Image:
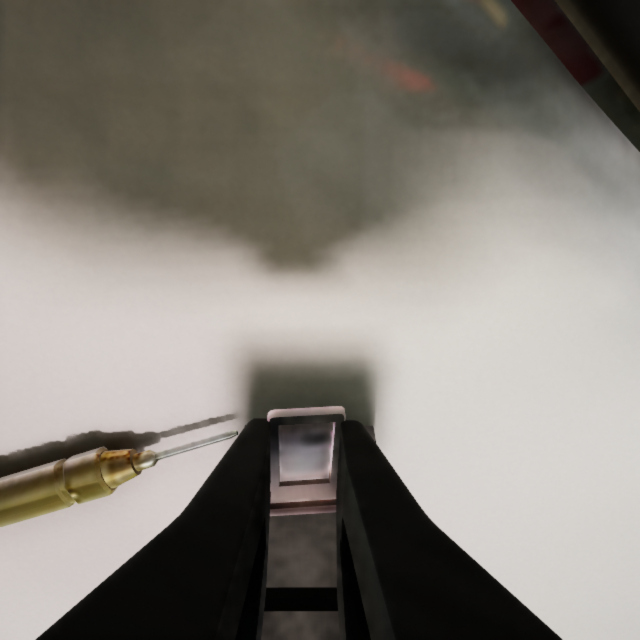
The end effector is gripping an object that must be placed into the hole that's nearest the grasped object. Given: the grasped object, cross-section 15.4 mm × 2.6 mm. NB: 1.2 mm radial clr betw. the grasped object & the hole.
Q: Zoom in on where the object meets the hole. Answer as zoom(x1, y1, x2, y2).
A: zoom(170, 320, 490, 640)
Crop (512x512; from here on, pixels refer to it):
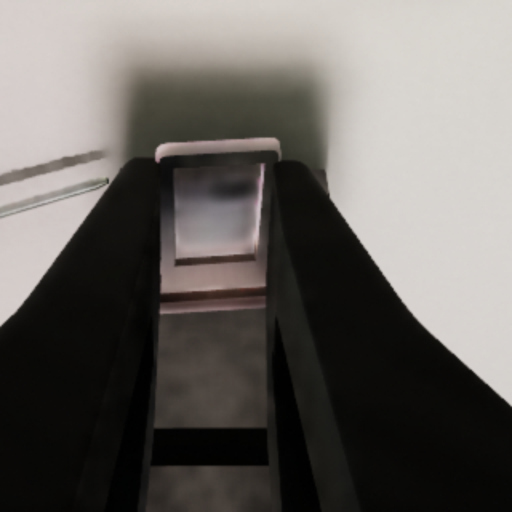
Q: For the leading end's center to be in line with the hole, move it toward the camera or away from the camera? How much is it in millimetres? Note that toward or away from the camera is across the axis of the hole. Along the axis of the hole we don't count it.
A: toward, 2.7 mm
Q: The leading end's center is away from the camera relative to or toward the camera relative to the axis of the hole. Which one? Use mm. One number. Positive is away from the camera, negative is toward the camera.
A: 2.7
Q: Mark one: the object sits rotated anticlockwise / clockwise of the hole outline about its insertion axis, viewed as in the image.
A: anticlockwise
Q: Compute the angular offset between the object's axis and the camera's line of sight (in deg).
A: 42°
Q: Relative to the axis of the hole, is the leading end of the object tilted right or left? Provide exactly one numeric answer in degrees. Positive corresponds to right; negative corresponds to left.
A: 3
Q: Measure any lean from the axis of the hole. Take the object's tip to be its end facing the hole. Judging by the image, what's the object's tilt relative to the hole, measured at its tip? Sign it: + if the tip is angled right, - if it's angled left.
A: 3°
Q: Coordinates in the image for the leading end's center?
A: (213, 302)
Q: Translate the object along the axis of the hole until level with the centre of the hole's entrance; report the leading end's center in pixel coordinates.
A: (208, 425)
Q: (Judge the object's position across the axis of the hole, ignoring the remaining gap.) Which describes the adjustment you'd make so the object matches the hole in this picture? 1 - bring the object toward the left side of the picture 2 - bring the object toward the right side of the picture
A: 2
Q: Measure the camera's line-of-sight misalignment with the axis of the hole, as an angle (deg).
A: 38°
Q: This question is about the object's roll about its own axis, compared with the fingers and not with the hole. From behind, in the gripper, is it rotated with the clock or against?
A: against
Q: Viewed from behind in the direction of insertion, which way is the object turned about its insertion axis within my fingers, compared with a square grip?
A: Anticlockwise
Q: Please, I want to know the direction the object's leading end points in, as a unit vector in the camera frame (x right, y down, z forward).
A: [0.02, 0.83, 0.55]
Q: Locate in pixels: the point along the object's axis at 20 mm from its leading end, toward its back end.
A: (206, 154)
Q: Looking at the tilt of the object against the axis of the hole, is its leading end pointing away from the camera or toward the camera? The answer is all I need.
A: away
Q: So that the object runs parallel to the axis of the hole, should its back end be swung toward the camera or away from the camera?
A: away
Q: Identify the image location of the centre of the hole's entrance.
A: (229, 446)
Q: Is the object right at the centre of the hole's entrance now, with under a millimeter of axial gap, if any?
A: no
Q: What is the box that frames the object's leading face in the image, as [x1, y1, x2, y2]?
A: [138, 288, 289, 317]
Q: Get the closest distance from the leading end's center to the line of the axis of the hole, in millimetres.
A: 3.6 mm
